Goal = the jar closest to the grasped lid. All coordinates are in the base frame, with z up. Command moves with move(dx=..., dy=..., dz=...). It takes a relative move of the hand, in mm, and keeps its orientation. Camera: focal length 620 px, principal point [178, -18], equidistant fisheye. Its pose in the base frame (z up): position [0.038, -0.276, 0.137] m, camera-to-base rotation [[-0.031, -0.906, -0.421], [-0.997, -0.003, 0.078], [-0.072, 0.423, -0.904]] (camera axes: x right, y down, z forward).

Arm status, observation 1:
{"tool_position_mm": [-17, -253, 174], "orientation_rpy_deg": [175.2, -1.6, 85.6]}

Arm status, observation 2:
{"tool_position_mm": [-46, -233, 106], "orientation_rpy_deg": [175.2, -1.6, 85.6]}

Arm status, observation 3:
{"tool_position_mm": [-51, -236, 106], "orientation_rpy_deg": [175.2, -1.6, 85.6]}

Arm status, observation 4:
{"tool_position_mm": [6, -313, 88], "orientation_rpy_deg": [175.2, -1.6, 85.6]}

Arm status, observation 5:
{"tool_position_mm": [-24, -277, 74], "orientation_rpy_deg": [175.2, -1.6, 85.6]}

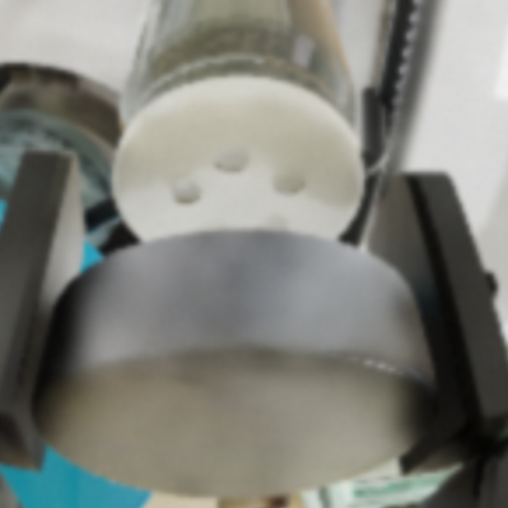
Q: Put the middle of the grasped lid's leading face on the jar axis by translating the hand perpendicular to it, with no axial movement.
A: move(dx=-2, dy=0, dz=0)
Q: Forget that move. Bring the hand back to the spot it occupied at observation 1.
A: move(dx=7, dy=24, dz=100)
